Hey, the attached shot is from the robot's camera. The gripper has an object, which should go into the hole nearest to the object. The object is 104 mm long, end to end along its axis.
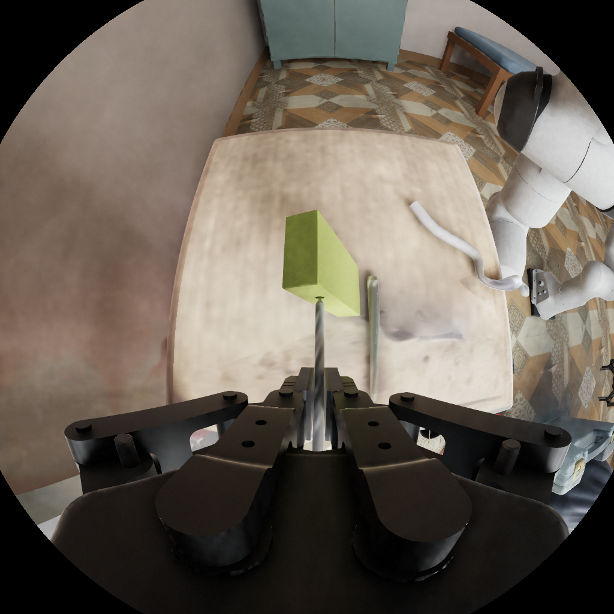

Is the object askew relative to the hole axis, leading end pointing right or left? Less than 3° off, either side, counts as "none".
none

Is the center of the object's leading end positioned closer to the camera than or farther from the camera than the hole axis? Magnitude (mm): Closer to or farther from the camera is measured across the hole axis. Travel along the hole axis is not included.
Can't tell exactly from this view: probably between 6.0 mm closer and 4.0 mm farther. A closer look or another angle would help.

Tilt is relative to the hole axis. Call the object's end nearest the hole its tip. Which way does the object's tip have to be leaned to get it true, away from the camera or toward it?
Toward

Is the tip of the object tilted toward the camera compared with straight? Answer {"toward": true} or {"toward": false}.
{"toward": false}
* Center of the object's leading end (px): (319, 299)
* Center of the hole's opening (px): (319, 297)
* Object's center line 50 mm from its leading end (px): (319, 384)
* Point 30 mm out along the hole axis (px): (319, 348)
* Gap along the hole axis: 1.3 mm
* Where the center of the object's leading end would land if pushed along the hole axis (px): (319, 297)
